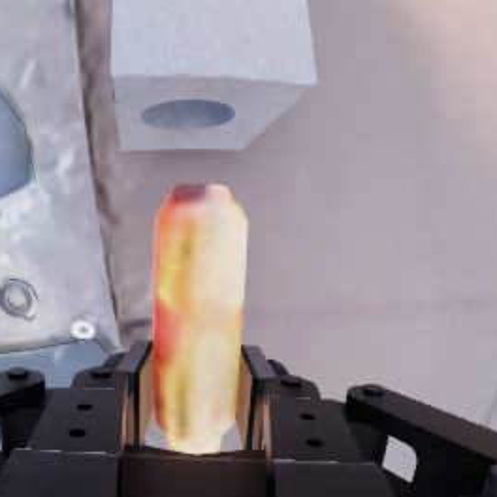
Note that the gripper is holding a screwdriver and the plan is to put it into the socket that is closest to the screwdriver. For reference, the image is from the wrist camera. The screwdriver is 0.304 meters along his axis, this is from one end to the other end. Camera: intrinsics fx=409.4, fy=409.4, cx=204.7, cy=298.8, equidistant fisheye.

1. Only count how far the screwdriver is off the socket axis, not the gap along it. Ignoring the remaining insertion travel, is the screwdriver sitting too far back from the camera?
No.
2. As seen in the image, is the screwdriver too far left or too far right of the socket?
Too far right
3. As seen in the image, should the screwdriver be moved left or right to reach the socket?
Left
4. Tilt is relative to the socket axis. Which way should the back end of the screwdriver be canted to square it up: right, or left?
It should be canted right.
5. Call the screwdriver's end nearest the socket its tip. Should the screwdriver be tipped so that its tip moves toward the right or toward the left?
Its tip should move toward the left.
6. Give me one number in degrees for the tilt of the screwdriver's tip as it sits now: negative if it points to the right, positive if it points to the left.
-4°
